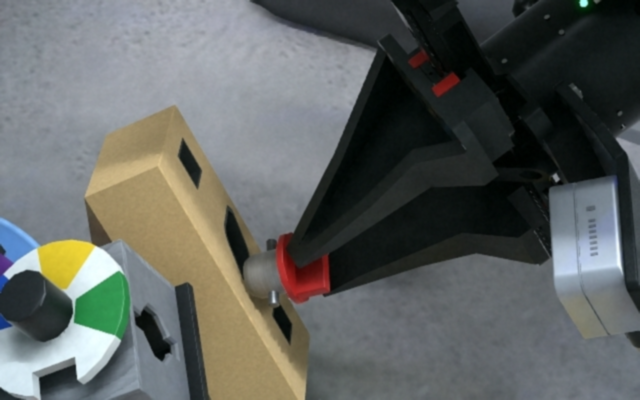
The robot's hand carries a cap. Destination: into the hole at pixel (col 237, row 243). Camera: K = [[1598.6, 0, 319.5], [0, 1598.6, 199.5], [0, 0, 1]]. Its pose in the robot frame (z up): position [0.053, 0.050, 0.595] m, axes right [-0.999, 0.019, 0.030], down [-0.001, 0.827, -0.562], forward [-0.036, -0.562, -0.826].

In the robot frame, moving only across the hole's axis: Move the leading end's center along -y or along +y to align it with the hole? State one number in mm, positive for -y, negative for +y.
+14.7
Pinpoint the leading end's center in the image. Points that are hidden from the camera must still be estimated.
x=250, y=278
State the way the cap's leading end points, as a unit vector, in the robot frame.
[0.91, -0.02, -0.42]
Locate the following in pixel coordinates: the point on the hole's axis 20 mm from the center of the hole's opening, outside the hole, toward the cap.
x=284, y=224
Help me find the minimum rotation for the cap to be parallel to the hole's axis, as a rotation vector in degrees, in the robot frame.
[4, 1, 9]
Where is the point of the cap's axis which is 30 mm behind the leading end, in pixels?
x=325, y=260
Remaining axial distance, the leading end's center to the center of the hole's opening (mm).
1.9 mm
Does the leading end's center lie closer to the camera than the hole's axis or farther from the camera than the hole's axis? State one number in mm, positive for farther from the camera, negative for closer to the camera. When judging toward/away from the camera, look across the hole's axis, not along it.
-6.6
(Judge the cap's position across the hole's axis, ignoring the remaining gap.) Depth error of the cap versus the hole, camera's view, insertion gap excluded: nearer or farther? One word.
nearer
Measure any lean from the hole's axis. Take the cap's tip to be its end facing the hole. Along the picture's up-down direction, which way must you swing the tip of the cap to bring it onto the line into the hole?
Downward
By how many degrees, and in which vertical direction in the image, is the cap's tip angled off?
8.3° up
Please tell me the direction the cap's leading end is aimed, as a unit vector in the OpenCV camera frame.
[-0.92, 0.22, 0.33]
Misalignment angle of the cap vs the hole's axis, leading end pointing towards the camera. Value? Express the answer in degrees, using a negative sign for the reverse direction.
-5.2
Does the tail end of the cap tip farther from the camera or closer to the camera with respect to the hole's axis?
closer
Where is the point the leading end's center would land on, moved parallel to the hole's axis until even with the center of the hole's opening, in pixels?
x=246, y=279
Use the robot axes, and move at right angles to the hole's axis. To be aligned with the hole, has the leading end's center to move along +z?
yes
